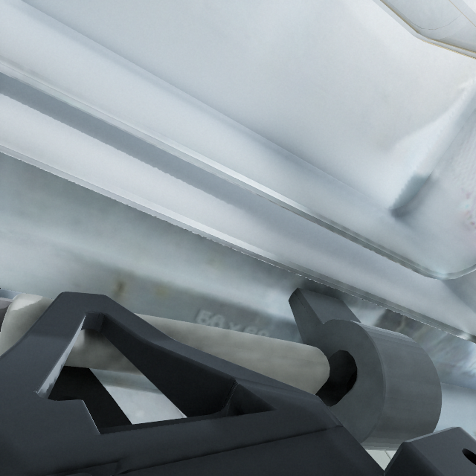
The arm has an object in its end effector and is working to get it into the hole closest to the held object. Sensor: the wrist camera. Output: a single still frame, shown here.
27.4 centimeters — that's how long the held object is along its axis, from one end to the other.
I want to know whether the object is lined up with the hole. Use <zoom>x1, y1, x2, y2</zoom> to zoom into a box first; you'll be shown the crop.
<zoom>240, 300, 400, 460</zoom>
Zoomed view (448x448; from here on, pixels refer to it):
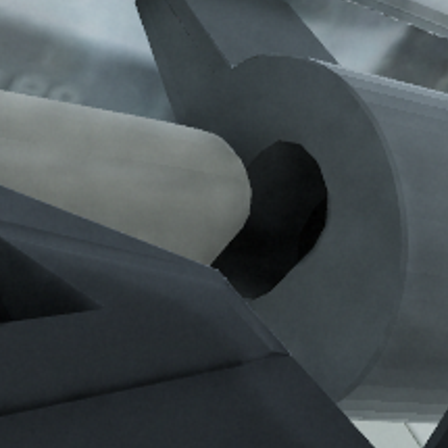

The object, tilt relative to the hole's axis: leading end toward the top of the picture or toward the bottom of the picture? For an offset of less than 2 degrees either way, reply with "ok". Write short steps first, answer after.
Leading end at (219, 214)
30 mm back along its center line: (56, 188)
If it were straight, that would be at (57, 189)
The difference has a component of 0.9 px toward the top of the picture
At about 7.5 px/mm, that's 0.9 / 7.5 = 0.1 mm
Its rear end leans asin(0.1 / 30) = 0° that way
=> ok

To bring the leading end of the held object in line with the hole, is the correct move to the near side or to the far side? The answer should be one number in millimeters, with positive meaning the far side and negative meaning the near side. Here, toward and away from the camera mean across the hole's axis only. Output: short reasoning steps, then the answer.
Leading end at (219, 214), hole at (263, 221)
Gap along the axis ≈ 2.0 mm
Pushed straight in, it lands at (229, 216)
Its miss has a component of 34.2 px to the far side
Scale that way ≈ 4.7 px/mm
Offset = 34.2 / 4.7 = 7.3 mm
=> -7.3

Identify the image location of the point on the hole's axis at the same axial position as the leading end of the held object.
(253, 219)

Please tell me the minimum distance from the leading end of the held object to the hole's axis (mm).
7.3 mm
